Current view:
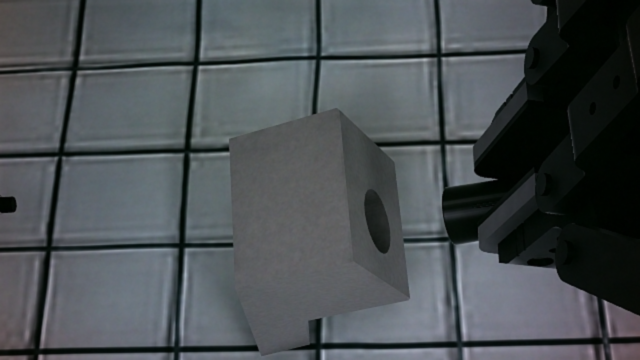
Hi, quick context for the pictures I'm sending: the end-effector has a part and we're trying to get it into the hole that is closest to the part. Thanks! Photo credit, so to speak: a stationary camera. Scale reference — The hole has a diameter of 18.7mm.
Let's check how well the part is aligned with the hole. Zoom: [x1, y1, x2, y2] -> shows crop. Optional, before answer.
[300, 130, 530, 360]
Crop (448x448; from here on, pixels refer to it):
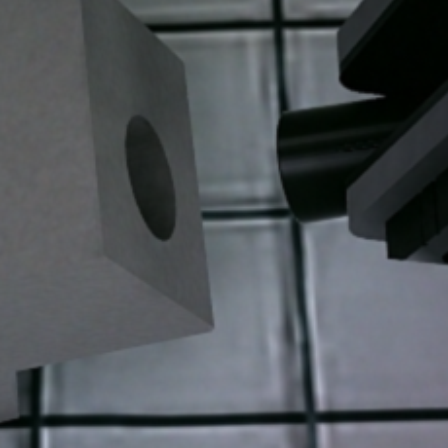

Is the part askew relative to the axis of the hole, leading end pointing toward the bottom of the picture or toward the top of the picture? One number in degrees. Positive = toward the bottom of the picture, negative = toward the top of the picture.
-3.7

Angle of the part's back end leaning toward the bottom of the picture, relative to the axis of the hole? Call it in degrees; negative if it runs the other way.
3.7

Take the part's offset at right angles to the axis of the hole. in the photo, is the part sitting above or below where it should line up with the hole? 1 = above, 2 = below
2

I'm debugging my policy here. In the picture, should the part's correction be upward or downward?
Upward

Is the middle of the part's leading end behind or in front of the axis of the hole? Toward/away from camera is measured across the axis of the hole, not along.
In front

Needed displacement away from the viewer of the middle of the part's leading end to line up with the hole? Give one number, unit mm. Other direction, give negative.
3.7

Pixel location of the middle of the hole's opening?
x=151, y=177

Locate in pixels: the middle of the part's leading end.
x=293, y=167

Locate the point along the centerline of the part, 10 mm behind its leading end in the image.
x=363, y=156

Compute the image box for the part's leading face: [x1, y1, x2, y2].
[275, 111, 311, 224]

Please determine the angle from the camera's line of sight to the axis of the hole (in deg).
71.1

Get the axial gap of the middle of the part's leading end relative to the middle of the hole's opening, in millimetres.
21.9

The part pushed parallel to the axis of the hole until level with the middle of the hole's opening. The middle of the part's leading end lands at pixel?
x=148, y=201

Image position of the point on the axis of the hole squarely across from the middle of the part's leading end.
x=294, y=143
